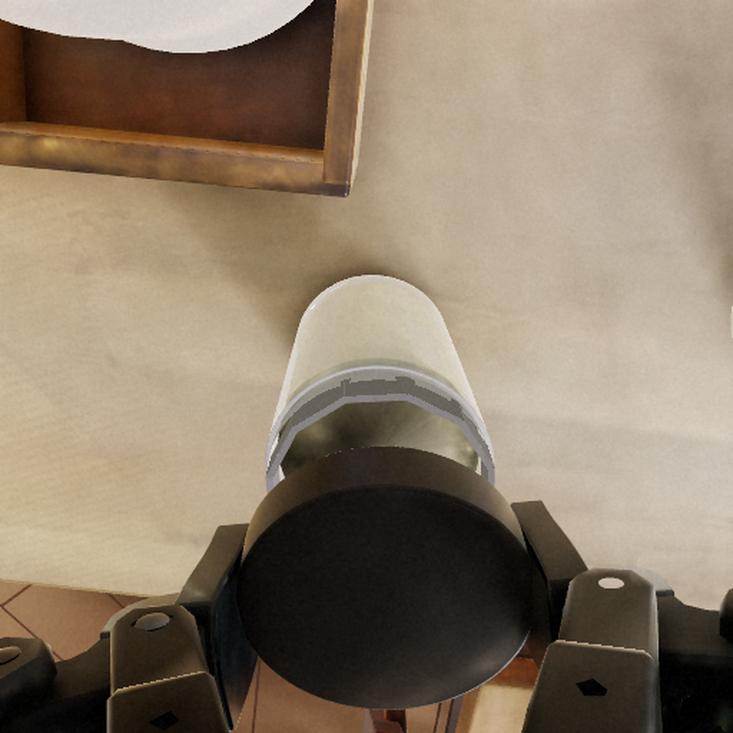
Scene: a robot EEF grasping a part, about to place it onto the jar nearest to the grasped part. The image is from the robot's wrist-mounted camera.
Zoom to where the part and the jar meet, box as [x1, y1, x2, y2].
[230, 250, 650, 670]
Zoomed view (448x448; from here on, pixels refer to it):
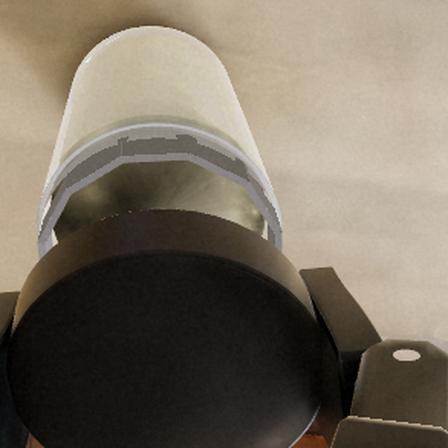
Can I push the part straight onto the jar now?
Not yet. Tilt the part's back end 5° towards the camera, pivoting on its leading end. Shift the part 6.5 mm towards the camera. Then guide it straight on.
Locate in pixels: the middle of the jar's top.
(160, 266)
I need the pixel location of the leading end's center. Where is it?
(164, 330)
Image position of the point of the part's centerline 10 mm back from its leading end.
(166, 370)
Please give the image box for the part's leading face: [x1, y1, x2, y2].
[15, 205, 312, 437]
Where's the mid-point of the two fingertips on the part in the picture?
(166, 322)
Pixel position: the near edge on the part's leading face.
(161, 202)
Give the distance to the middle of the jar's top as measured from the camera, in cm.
15.0 cm
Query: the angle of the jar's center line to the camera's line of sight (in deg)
31
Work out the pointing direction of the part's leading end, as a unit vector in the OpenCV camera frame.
[-0.02, -0.43, 0.90]
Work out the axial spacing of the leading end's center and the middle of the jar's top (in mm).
10.9
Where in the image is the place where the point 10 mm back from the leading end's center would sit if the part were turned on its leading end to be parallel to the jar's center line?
(165, 366)
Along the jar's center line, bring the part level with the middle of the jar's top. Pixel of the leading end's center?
(163, 296)
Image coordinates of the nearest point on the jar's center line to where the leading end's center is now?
(161, 298)
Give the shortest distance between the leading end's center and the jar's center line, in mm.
6.5
